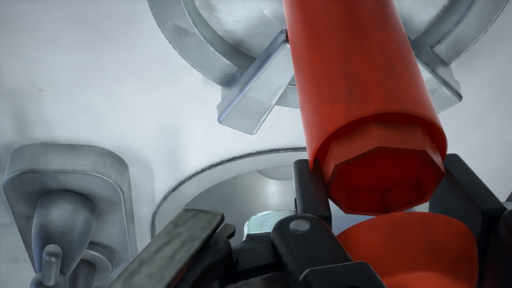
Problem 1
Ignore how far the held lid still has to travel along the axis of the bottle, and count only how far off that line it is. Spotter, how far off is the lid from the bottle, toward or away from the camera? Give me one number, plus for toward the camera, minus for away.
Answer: -5.2 mm
